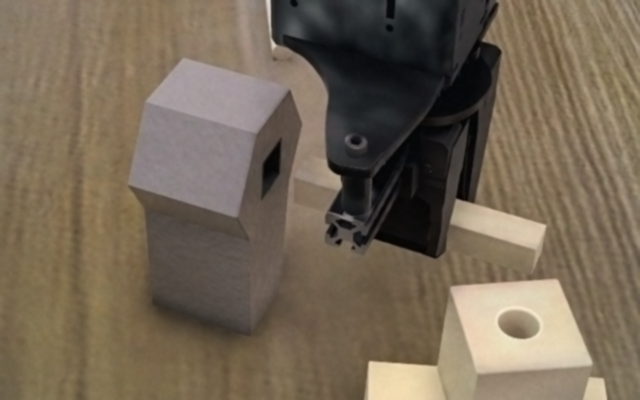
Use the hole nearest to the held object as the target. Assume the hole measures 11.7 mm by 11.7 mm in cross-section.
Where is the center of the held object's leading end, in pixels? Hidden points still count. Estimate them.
(300, 178)
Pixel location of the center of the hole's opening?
(271, 168)
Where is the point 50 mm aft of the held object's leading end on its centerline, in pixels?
(471, 230)
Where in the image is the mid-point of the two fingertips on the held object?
(414, 222)
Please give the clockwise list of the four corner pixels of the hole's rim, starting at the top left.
(280, 140), (278, 173), (262, 196), (263, 163)
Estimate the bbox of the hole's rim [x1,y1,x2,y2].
[262, 140, 280, 196]
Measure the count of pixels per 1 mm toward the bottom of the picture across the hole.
3.6
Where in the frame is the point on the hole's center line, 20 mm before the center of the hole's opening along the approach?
(338, 188)
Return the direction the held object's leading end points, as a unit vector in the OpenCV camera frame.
[-0.92, -0.28, 0.27]
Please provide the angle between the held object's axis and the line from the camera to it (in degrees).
73°
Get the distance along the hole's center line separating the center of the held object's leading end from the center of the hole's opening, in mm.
8.0 mm
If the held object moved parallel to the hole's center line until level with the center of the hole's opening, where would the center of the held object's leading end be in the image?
(274, 171)
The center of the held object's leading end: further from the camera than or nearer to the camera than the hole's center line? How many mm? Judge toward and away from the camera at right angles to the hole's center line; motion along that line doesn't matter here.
further, 3.0 mm
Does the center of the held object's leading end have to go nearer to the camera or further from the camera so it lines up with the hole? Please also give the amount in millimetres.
nearer, 3.0 mm
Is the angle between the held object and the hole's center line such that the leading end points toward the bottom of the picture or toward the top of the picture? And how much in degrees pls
0°
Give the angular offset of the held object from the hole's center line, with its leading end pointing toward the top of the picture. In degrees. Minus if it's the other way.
0
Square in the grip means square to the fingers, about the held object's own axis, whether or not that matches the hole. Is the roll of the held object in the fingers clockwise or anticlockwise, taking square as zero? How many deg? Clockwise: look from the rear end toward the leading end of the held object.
clockwise, 1°
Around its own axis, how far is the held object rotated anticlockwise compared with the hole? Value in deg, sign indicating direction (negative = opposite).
4
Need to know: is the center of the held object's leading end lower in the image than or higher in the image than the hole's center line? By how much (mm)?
lower, 0.5 mm
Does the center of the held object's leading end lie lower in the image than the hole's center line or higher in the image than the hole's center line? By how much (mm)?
lower, 0.5 mm
